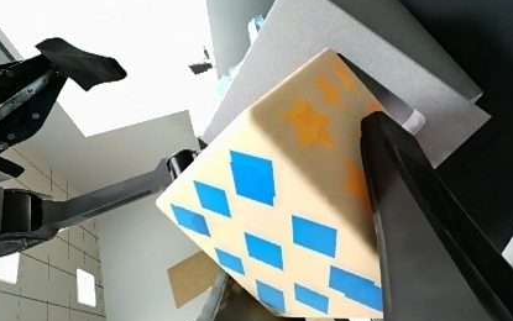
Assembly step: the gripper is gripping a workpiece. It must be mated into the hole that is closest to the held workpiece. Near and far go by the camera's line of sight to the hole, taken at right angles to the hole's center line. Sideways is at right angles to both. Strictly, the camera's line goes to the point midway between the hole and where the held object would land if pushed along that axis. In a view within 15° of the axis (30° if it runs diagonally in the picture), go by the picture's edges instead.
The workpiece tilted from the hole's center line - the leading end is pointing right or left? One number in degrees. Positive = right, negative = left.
1.5

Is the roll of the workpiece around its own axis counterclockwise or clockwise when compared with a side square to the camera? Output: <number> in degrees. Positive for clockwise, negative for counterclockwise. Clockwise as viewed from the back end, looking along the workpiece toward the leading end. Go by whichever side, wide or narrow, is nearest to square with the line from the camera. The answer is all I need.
22.5

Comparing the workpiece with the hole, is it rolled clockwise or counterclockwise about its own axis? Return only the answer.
clockwise

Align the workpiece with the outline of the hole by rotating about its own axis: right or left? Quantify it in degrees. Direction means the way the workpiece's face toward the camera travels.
left, 12.9 degrees

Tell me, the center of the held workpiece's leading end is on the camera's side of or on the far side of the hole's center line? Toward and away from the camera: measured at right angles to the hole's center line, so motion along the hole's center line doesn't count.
camera's side

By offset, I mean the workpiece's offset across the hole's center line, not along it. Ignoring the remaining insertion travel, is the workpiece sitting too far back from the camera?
No.

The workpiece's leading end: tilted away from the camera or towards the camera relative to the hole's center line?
towards
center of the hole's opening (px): (341, 128)
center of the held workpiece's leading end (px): (328, 135)
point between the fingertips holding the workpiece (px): (317, 171)
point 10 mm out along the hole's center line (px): (339, 133)
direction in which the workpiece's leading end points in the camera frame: [0.37, -0.46, 0.81]
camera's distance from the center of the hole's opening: 12.7 cm
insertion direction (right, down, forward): [0.26, -0.23, 0.94]
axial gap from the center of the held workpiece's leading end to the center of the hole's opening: 23.7 mm
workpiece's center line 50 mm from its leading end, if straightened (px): (296, 195)
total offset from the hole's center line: 4.7 mm
